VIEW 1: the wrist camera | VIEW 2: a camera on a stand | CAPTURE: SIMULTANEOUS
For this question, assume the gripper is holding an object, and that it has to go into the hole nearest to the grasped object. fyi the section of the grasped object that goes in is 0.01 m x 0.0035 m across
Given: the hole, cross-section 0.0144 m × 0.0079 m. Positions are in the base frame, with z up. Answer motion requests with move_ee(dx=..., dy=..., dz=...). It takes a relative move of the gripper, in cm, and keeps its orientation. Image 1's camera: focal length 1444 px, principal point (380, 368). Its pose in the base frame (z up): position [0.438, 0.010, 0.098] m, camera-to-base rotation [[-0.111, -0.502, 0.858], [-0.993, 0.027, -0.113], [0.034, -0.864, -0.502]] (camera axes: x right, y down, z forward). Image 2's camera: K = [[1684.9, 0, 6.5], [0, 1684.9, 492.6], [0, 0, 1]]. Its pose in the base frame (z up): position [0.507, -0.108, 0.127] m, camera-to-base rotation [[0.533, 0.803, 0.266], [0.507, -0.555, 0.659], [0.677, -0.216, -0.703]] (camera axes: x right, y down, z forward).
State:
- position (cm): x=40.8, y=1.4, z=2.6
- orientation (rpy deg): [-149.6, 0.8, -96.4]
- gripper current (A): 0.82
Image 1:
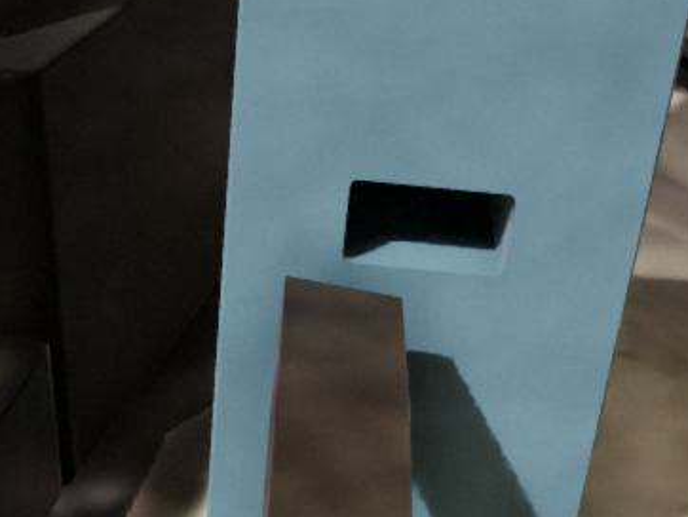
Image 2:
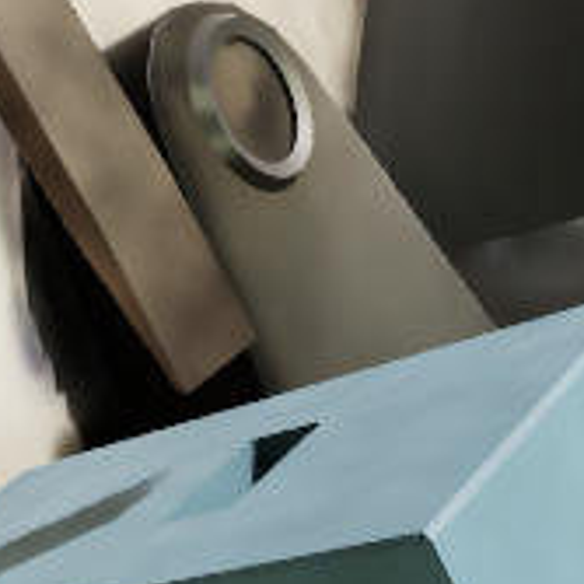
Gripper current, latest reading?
0.82 A
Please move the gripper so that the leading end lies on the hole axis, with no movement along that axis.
move_ee(dx=-0.1, dy=-0.7, dz=0.3)
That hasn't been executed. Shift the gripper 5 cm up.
move_ee(dx=0.0, dy=0.0, dz=5.0)
